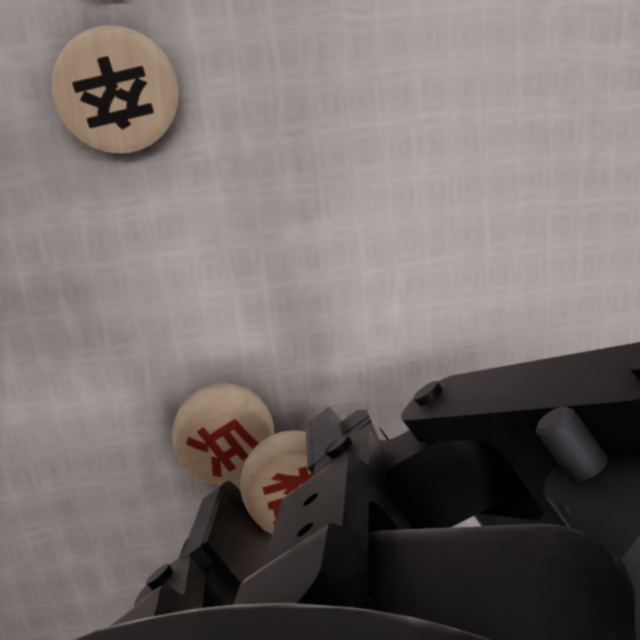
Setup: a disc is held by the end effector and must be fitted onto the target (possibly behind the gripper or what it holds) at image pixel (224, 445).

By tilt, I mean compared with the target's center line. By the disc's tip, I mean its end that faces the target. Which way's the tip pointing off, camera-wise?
Away from the camera.

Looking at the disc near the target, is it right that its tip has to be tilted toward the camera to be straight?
Yes

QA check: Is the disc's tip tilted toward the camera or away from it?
The tip is tilted 4° away from the camera.

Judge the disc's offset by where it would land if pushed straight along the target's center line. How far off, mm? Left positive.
-14.8 mm

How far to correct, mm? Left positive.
14.8 mm

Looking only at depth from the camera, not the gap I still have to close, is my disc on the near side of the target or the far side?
It's on the far side.

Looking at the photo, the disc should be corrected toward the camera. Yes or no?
Yes

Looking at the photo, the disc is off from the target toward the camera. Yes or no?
No
